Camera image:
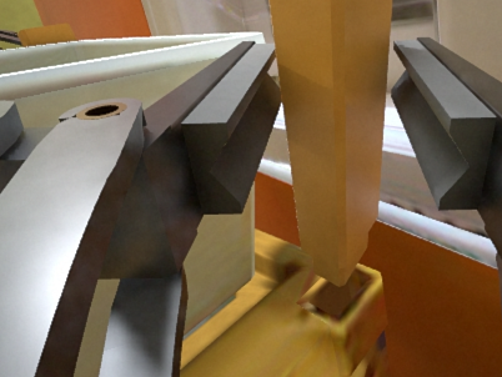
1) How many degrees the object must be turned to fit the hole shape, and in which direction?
7° clockwise
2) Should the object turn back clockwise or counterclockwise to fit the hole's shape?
clockwise
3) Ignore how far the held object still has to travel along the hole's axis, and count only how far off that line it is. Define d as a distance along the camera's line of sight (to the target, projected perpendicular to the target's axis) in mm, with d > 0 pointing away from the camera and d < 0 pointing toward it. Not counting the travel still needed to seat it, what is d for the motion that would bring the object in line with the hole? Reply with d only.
-5.4
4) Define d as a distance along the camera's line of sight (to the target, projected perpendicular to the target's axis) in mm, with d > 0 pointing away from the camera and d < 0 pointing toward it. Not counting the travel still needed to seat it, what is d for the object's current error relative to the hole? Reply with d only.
5.4
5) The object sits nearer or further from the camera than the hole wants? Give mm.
Further, 5.4 mm.
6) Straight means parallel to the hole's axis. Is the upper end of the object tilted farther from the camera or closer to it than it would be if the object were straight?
closer
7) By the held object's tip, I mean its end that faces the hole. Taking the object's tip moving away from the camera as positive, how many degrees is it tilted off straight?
18°
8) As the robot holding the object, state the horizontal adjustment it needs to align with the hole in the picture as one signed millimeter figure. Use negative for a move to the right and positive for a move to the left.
+3.3 mm
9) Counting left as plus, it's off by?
-3.3 mm
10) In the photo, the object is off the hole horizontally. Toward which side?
The right side
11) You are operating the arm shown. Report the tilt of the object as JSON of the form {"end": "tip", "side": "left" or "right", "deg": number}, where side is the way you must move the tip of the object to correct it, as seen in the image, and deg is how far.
{"end": "tip", "side": "right", "deg": 5}
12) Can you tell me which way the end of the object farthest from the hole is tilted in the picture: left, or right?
Right
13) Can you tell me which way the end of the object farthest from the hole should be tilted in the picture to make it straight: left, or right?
Left
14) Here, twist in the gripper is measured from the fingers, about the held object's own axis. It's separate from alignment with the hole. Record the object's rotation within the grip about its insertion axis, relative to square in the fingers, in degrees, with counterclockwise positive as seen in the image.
-31°
